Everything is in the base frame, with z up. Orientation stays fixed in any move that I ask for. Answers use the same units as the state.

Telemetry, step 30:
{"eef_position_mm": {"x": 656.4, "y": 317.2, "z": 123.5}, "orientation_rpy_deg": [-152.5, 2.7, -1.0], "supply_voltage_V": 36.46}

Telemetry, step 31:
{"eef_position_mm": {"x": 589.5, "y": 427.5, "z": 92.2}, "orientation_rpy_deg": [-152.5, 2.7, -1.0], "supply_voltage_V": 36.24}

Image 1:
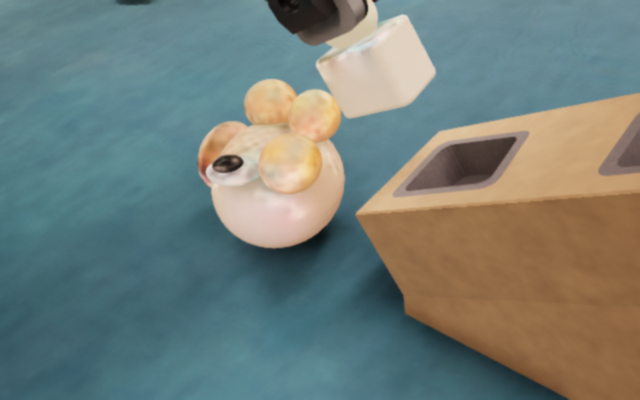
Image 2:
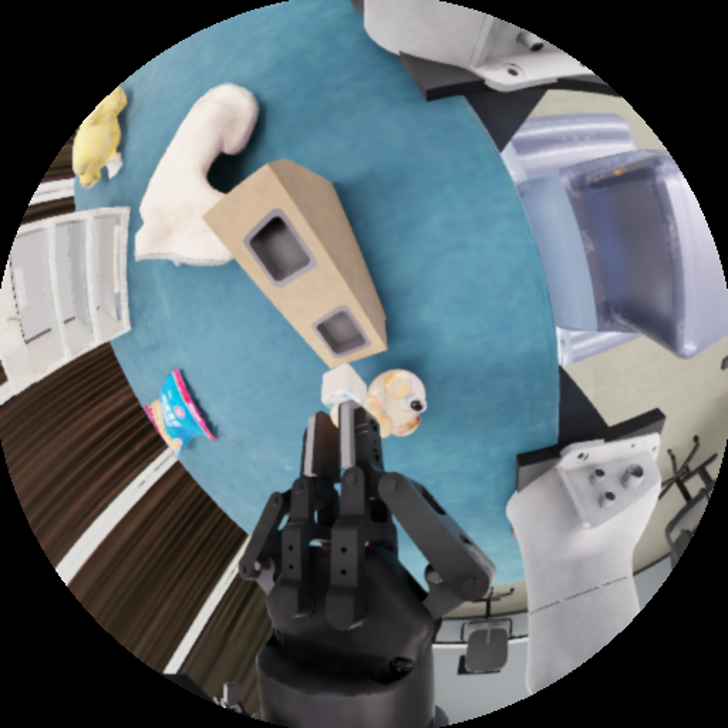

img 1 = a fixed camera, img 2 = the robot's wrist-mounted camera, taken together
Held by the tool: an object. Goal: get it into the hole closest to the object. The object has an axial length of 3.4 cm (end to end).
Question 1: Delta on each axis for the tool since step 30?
{"x": -66.9, "y": 110.3, "z": -31.3}
